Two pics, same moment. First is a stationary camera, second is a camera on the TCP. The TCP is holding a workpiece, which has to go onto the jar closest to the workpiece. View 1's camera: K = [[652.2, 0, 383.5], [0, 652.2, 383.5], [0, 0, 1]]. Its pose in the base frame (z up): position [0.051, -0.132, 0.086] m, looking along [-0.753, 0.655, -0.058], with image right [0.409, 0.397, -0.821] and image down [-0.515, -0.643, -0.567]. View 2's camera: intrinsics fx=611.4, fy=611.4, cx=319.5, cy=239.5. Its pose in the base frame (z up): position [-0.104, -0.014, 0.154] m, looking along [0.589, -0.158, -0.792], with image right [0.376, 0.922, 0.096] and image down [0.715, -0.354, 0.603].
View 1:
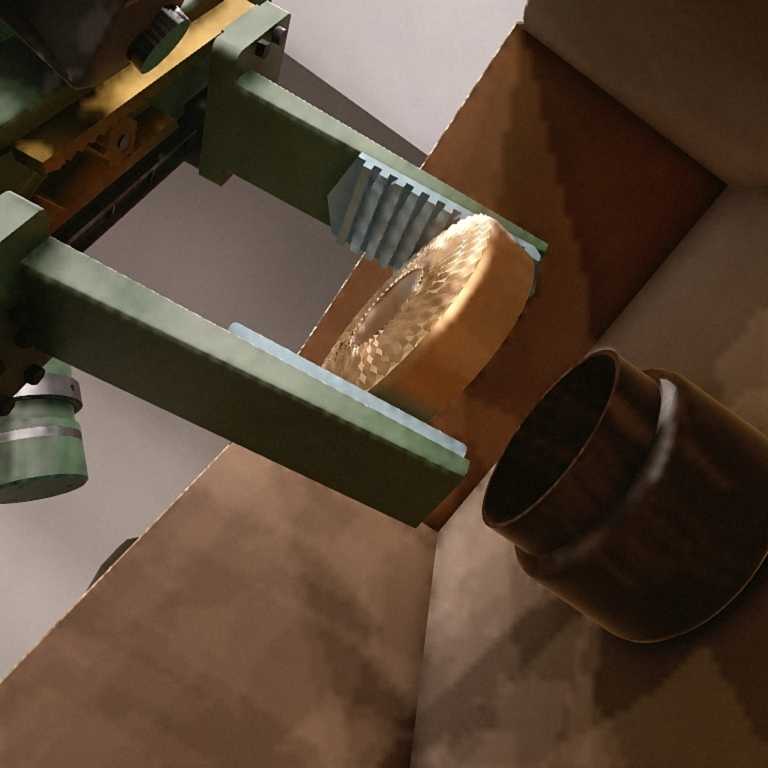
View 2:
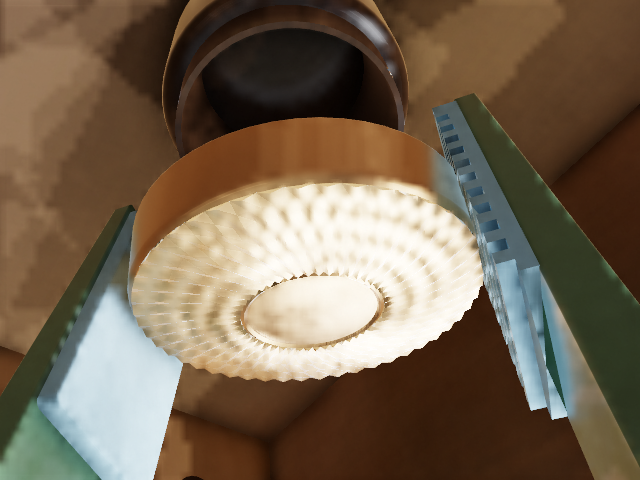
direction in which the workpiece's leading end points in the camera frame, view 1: [0.73, 0.62, 0.29]
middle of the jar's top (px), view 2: (291, 136)
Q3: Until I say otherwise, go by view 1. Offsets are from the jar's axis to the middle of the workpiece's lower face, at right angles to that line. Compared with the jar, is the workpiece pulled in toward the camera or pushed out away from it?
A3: Pulled in
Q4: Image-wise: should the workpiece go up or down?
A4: Down
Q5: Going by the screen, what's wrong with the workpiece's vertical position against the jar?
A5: It's high
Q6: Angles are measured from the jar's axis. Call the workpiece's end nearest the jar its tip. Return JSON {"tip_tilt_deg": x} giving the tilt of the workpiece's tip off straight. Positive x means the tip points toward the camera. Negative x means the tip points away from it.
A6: {"tip_tilt_deg": -13}
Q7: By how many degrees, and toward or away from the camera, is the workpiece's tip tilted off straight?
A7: 13 degrees, away from the camera.
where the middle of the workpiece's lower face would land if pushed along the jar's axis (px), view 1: (553, 433)
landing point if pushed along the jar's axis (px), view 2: (292, 151)
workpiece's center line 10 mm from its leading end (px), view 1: (399, 319)
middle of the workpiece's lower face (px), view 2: (304, 243)
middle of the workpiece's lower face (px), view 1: (433, 350)
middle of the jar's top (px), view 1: (545, 436)
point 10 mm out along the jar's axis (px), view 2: (294, 161)
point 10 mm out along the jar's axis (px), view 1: (508, 411)
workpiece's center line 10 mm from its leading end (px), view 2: (310, 293)
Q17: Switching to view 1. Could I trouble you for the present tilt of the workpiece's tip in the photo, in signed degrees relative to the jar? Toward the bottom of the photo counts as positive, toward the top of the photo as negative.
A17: +7°
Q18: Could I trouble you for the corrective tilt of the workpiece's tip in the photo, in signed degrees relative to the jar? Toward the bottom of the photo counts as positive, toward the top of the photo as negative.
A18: -7°
